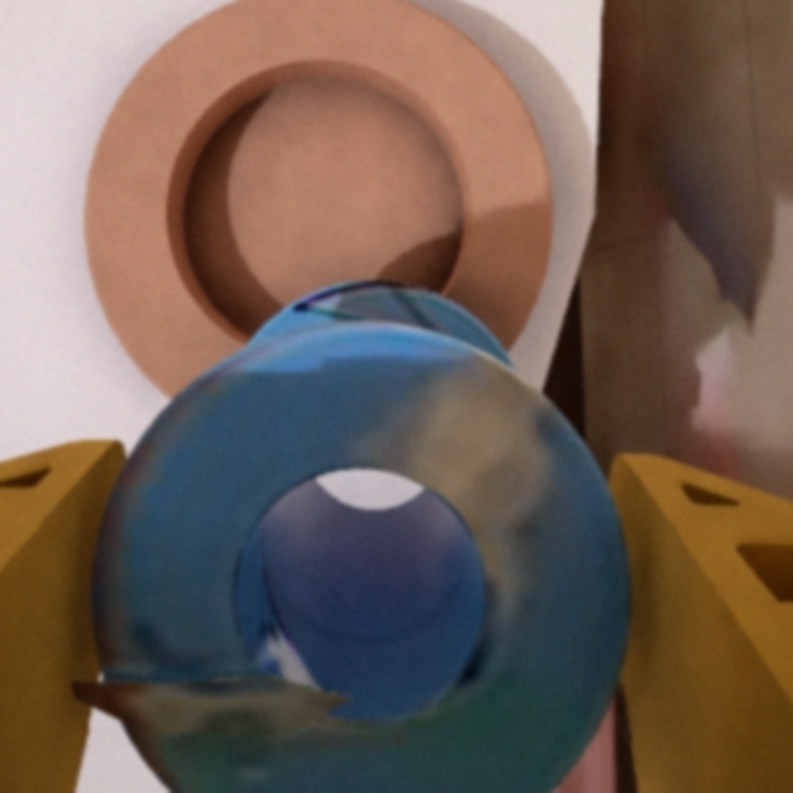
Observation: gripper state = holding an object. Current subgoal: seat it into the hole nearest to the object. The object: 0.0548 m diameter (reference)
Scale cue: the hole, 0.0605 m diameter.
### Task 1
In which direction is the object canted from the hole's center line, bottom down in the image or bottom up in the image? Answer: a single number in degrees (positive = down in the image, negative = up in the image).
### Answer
-6
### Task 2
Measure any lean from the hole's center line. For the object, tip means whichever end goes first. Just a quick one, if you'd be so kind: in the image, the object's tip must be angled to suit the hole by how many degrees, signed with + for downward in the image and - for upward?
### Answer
+6°
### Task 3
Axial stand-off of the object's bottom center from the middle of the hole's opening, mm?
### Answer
Can't tell exactly from nearly end-on: about 0 to 16 mm. A side view would help.
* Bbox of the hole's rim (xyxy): [166, 59, 472, 363]
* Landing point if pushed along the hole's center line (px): (374, 426)
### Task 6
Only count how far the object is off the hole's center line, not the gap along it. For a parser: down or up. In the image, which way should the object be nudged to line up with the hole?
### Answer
up
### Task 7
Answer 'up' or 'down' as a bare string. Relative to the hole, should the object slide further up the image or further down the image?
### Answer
up
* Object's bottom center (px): (374, 437)
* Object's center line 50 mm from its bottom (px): (362, 562)
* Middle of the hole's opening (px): (319, 207)
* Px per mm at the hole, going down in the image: 5.0
